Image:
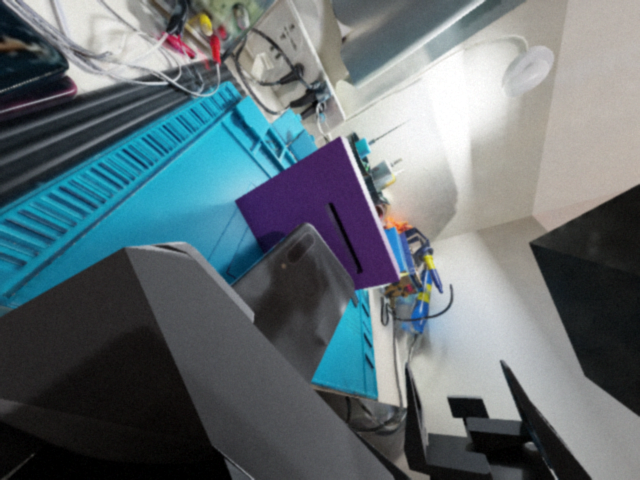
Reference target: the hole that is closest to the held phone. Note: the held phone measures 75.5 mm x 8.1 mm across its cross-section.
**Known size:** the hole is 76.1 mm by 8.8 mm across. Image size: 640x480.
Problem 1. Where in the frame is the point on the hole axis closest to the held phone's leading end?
(338, 249)
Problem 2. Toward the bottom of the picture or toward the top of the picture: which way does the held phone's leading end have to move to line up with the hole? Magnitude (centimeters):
0.5 cm up
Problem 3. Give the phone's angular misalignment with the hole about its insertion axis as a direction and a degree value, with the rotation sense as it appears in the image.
anticlockwise 8 deg
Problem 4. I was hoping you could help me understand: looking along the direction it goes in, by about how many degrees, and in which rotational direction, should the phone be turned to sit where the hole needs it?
8° clockwise
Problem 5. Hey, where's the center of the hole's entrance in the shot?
(344, 239)
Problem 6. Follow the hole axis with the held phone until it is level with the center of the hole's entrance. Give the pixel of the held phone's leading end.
(338, 244)
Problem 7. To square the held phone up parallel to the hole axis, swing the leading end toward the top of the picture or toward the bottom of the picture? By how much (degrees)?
13° down
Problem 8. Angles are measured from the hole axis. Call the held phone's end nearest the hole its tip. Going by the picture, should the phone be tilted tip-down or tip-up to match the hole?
tip-down
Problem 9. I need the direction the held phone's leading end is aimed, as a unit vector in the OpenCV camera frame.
[0.47, -0.54, 0.70]
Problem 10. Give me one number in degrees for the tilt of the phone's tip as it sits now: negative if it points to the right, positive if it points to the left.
-9°
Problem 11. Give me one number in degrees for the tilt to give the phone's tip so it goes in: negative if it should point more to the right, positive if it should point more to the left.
+9°
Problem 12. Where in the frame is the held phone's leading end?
(331, 254)
